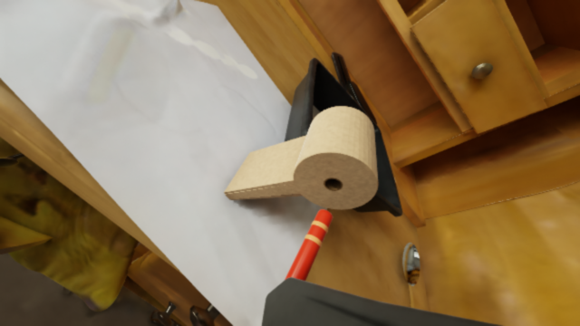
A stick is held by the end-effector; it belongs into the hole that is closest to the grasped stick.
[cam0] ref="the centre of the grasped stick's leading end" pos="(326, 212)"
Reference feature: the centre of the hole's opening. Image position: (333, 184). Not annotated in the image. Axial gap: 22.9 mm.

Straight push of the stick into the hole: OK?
Not yet. Swing the stick's rear end 14 degrees right and 8 degrees towards the camera, pivoting on its leading end. Shift the stick 0.1 cm right and 0.5 cm away from the camera. Then slide it straight in.
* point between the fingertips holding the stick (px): (287, 292)
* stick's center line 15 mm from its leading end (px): (312, 242)
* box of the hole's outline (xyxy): [324, 178, 341, 189]
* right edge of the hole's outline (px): (341, 185)
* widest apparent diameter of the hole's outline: 17 px
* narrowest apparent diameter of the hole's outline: 11 px
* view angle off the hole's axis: 48 degrees
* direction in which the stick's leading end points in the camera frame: [0.48, -0.69, 0.54]
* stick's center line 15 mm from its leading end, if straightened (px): (321, 243)
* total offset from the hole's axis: 0.5 cm
